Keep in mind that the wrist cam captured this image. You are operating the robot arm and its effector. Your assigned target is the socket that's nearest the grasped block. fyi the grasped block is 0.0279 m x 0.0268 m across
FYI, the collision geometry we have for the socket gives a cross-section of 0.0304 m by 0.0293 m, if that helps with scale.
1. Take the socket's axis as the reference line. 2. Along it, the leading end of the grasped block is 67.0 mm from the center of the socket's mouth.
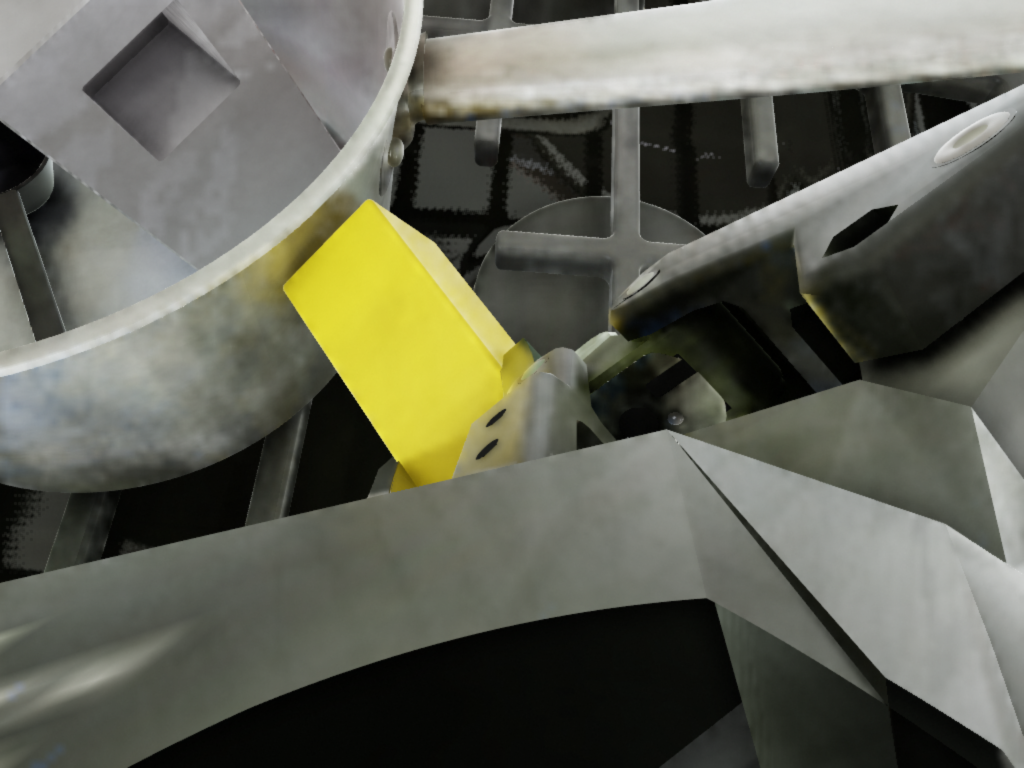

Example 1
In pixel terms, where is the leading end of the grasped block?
[361, 262]
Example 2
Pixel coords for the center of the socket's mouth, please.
[167, 85]
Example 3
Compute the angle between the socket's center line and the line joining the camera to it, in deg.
43°
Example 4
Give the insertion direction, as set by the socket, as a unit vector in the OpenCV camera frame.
[-0.71, -0.63, 0.30]
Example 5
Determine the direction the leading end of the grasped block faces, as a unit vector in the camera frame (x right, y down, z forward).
[-0.56, -0.73, 0.40]
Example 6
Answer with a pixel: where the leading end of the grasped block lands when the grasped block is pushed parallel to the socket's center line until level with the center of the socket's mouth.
[181, 102]
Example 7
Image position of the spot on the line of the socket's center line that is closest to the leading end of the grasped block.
[351, 249]
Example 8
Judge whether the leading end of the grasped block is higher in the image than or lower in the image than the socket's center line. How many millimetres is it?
Lower, 0.8 mm
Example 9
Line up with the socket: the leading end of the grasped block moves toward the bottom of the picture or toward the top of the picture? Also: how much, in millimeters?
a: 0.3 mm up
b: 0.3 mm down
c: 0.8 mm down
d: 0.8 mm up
d
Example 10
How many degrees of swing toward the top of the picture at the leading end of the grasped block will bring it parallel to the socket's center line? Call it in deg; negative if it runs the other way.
-10
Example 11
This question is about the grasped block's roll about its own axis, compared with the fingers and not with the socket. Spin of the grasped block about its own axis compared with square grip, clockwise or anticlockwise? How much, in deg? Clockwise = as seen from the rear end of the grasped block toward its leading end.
Anticlockwise, 5°
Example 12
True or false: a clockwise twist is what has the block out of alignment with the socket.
False
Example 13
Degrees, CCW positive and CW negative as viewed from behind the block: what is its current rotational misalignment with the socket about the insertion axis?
14°
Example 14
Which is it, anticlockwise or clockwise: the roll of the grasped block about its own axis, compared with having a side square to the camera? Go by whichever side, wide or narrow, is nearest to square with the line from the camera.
Anticlockwise
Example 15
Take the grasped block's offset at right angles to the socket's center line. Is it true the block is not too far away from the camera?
No
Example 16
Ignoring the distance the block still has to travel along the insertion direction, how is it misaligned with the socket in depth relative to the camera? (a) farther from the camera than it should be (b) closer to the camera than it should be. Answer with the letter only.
a
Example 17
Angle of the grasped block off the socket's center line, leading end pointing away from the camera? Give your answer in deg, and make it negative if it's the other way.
6
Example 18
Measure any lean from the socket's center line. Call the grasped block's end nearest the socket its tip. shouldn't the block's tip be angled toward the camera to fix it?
yes
